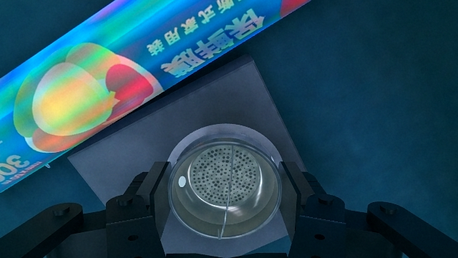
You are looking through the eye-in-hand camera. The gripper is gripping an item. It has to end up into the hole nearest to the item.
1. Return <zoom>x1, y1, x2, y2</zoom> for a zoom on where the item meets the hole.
<zoom>150, 0, 370, 220</zoom>
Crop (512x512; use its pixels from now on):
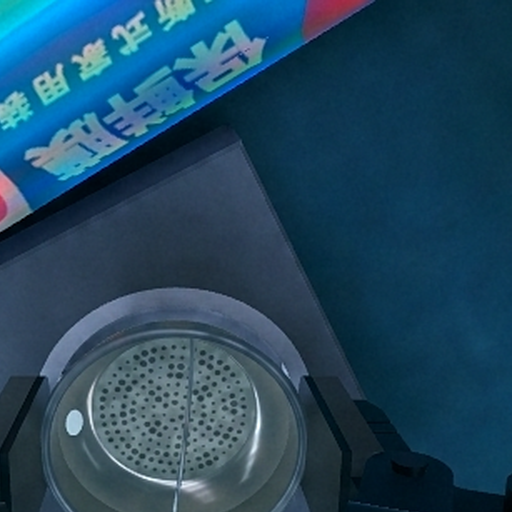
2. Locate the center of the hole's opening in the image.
[174, 419]
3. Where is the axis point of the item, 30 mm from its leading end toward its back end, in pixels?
[175, 499]
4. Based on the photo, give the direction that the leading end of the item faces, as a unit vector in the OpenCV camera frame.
[-0.02, -0.37, 0.93]
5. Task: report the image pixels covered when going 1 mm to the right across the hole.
4.2
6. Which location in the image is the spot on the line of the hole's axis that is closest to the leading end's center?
[176, 462]
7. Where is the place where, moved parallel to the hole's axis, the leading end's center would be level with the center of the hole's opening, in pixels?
[171, 371]
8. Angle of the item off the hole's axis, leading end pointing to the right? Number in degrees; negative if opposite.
1
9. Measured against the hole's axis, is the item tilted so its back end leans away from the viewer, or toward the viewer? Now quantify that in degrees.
Away, 1°
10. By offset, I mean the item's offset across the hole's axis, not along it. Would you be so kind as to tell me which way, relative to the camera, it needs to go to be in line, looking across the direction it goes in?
Away from the camera
